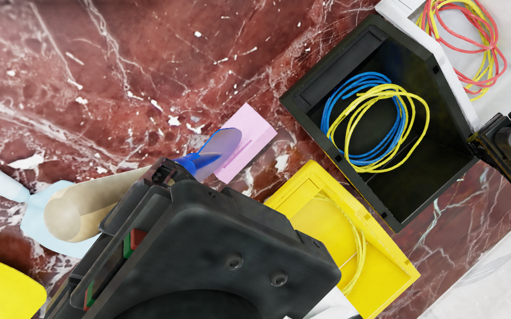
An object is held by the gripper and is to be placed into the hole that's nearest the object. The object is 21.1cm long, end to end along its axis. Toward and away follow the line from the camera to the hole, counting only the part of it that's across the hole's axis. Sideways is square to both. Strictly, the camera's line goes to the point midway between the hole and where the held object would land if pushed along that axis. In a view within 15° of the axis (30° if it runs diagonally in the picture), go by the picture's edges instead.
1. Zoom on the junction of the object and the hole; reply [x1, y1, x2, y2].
[110, 40, 280, 210]
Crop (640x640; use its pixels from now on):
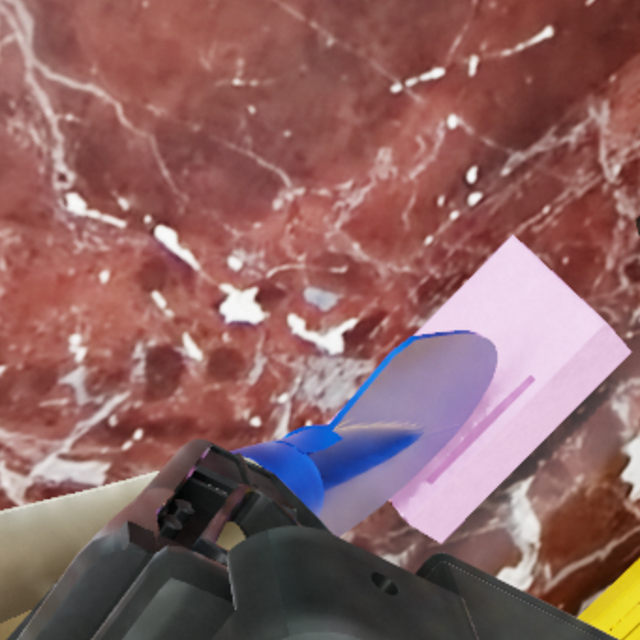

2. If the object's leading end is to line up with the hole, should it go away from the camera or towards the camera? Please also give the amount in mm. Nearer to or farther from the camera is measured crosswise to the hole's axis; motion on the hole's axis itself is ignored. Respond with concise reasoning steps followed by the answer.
Leading end at x=462, y=422, hole at x=479, y=429
Gap along the axis ≈ 9.9 mm
Pushed straight in, it lands at x=479, y=436
Its miss has a component of 4.7 px towards the camera
Scale that way ≈ 3.54 px/mm
Offset = 4.7 / 3.54 = 1.3 mm
Final answer: Away, 1.3 mm

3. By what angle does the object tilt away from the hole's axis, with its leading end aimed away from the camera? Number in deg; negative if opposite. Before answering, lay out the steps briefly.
Leading end at x=462, y=422
50 mm back along its center line: x=385, y=446
If it were straight, that would be at x=358, y=340
The difference has a component of 72.0 px towards the camera
At about 4.03 px/mm, that's 72.0 / 4.03 = 17.9 mm
Its back end leans asin(17.9 / 50) = 21° that way, so its leading end points away from the camera
Final answer: 21

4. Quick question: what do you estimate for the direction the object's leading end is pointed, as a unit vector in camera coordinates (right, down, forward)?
[0.25, -0.11, 0.96]
